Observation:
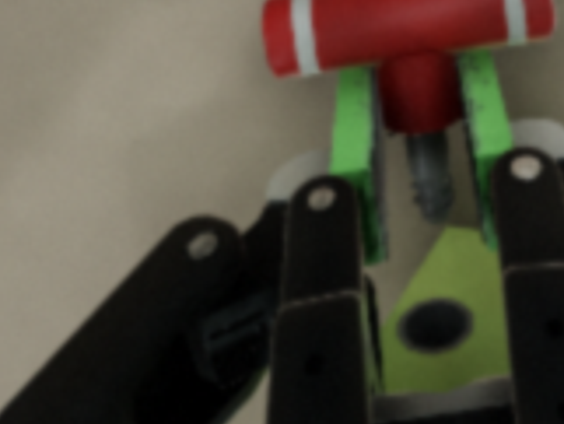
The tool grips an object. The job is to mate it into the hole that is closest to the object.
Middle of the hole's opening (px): [435, 324]
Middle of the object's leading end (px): [436, 218]
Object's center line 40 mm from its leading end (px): [413, 44]
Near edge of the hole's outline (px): [437, 348]
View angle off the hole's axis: 55 degrees
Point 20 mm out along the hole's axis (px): [424, 229]

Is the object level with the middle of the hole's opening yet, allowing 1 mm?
No
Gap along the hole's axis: 1.67 cm
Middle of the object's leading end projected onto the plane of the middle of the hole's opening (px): [445, 292]
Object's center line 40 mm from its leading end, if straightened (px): [416, 43]

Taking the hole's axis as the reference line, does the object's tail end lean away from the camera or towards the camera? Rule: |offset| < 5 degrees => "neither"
neither

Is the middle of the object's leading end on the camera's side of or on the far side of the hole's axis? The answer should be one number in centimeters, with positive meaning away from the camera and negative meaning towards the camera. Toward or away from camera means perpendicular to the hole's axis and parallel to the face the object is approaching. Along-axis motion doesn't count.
0.97

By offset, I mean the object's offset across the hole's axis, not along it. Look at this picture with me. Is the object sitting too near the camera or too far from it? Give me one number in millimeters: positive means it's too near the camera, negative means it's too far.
-9.7 mm
